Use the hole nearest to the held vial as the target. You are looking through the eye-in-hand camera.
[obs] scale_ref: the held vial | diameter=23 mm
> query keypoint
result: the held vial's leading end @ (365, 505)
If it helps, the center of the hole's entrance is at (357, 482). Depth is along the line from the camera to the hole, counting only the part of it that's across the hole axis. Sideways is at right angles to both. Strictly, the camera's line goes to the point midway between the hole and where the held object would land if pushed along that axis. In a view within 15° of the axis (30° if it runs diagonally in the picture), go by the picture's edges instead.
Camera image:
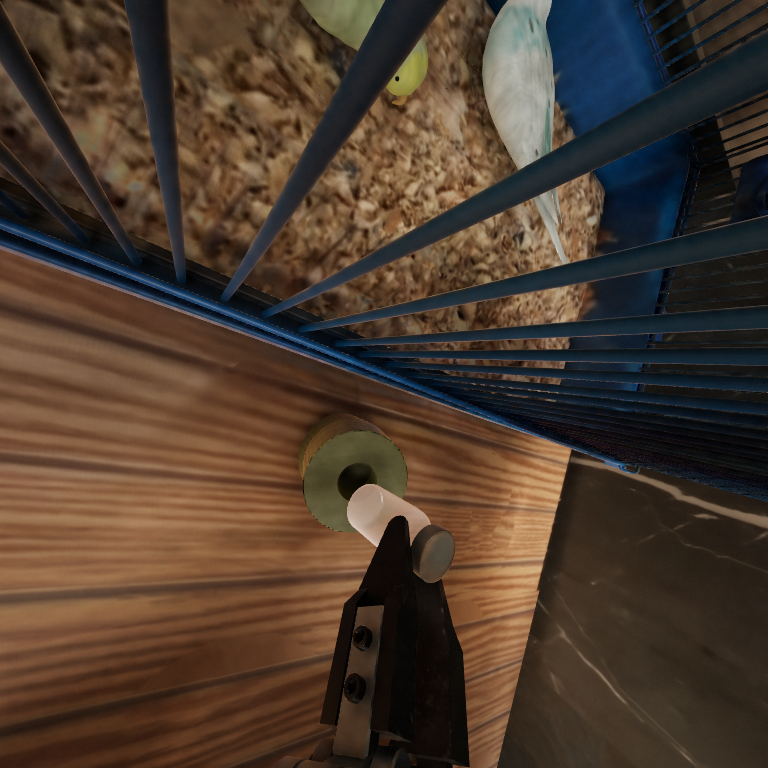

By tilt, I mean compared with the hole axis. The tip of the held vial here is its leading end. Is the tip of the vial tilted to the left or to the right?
The tip is tilted to the left.
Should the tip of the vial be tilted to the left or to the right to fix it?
The tip should be tilted to the right.
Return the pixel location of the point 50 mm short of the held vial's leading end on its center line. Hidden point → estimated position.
(435, 554)
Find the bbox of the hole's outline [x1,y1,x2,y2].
[337, 463, 377, 501]
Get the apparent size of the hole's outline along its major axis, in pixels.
41 px
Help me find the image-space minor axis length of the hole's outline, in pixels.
37 px
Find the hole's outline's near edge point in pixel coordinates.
(350, 464)
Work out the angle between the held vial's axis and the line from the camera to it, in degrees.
41°
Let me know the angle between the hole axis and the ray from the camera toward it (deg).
26°
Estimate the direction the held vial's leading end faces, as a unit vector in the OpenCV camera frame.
[-0.59, -0.06, 0.80]
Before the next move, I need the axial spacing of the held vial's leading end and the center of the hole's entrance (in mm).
31.2 mm
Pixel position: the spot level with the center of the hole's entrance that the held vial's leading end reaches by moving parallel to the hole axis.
(355, 480)
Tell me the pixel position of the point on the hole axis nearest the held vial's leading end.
(367, 507)
